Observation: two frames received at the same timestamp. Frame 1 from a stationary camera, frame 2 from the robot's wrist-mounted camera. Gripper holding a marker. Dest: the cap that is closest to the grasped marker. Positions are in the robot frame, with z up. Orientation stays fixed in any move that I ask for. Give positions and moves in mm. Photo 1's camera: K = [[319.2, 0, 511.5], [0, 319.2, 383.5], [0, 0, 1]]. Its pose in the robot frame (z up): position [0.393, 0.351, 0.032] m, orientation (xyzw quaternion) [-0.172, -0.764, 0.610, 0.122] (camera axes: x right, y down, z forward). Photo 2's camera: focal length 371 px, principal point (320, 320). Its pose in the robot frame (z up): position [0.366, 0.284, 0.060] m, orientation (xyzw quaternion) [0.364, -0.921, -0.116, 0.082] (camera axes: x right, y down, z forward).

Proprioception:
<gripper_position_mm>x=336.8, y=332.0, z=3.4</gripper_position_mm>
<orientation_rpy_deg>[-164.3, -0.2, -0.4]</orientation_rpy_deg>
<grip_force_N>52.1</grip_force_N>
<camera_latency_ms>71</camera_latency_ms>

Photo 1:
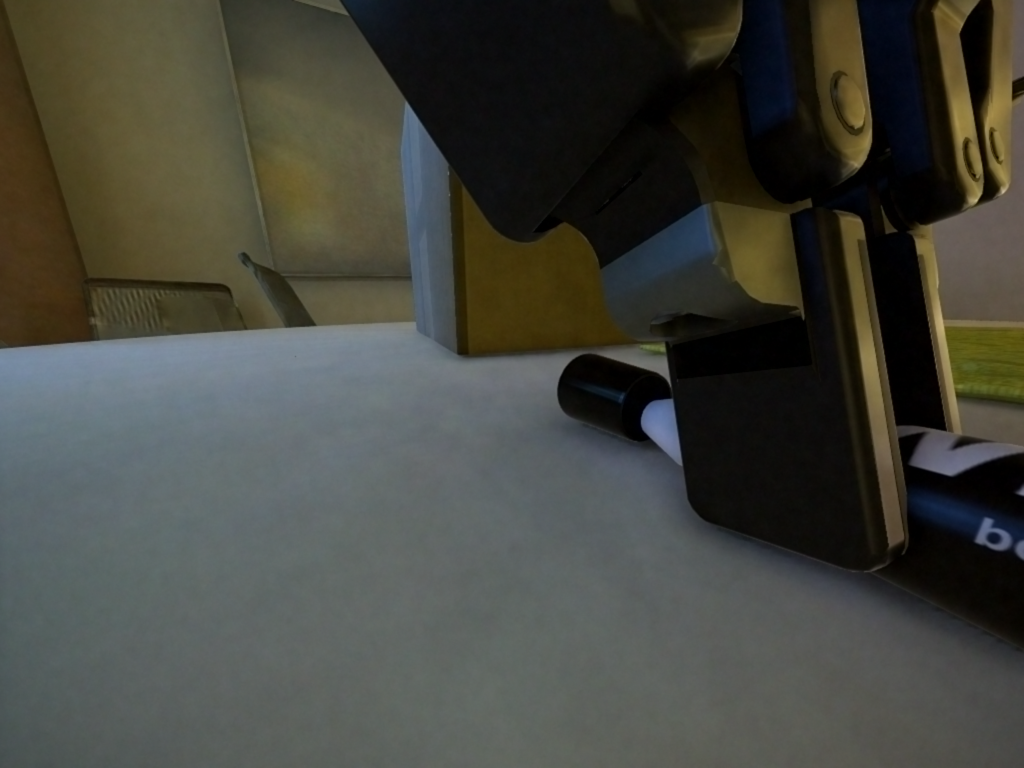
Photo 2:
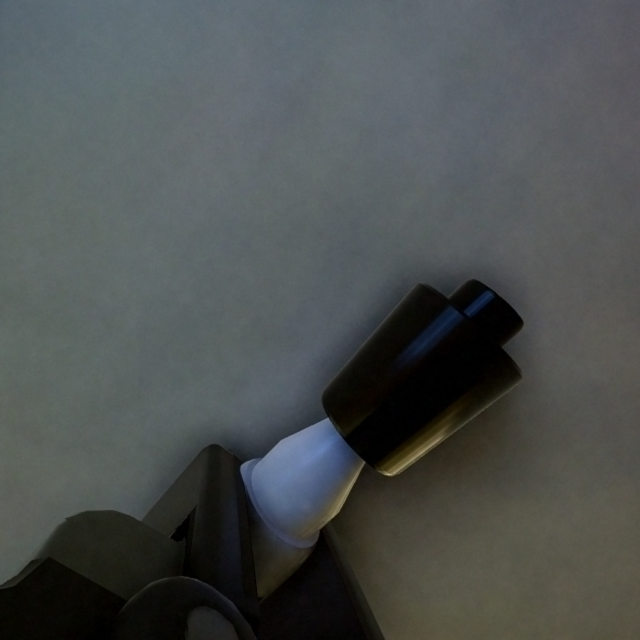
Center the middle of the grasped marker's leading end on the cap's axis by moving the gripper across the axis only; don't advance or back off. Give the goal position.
x=337.5, y=332.0, z=5.3

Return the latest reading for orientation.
[-164.3, -0.2, -0.4]
